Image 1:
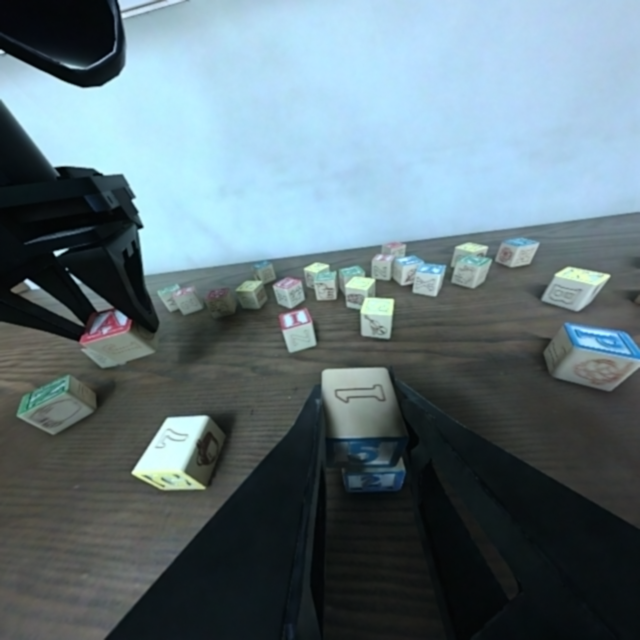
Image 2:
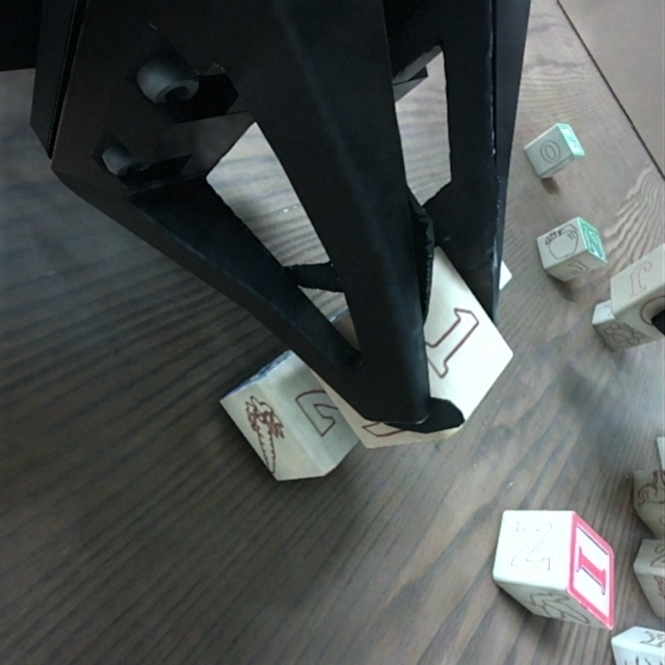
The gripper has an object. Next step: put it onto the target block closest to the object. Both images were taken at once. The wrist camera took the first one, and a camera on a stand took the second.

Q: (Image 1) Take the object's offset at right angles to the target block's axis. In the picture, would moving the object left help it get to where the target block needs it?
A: No
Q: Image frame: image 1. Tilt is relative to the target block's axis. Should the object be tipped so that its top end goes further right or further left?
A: left
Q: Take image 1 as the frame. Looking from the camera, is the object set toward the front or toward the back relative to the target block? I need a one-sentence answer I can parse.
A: It is set toward the front.
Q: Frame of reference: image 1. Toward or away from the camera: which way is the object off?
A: Toward the camera
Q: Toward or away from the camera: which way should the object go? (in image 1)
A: Away from the camera
